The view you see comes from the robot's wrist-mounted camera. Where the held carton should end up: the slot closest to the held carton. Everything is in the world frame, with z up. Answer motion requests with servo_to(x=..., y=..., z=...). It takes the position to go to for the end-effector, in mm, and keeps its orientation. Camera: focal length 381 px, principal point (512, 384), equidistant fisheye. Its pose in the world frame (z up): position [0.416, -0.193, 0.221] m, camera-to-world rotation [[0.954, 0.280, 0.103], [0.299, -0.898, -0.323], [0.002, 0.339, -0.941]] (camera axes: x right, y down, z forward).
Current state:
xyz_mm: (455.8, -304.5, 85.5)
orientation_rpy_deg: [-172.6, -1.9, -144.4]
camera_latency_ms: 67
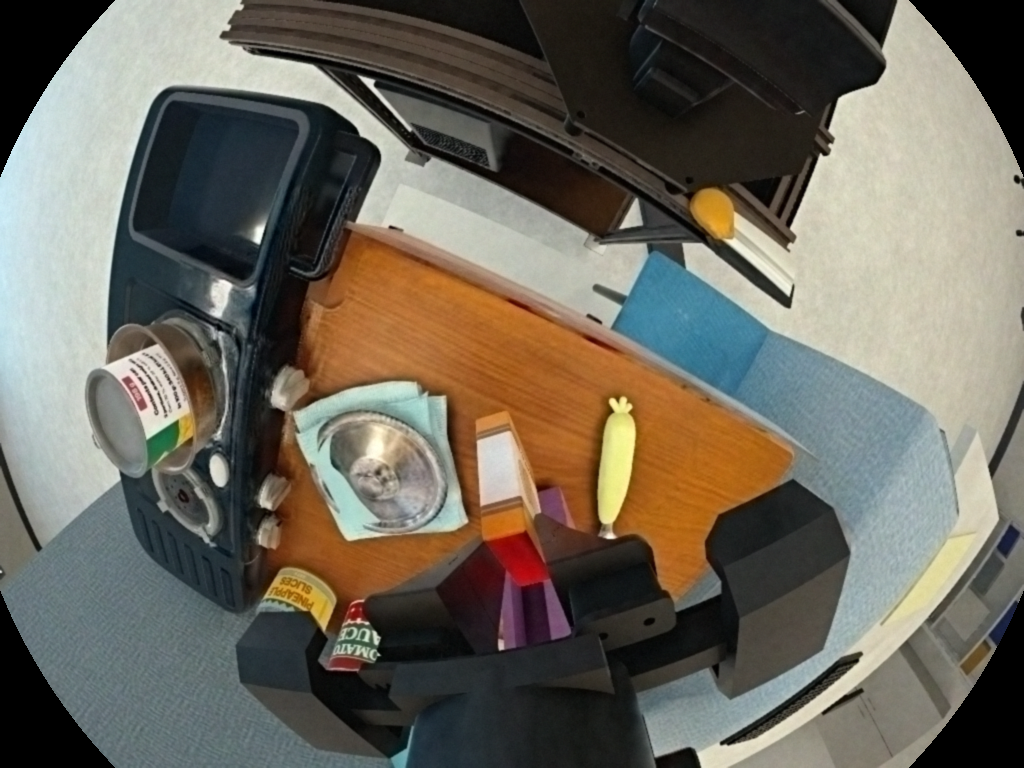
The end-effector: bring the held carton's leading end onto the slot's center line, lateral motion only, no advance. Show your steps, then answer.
Now at (455.8, -304.5, 85.5)
Move by (-6.1, -11.2, 25.8)
x: 455.8 - 6.1 = 449.7
y: -304.5 - 11.2 = -315.7
z: 85.5 + 25.8 = 111.3
So: servo_to(x=449.7, y=-315.7, z=111.3)
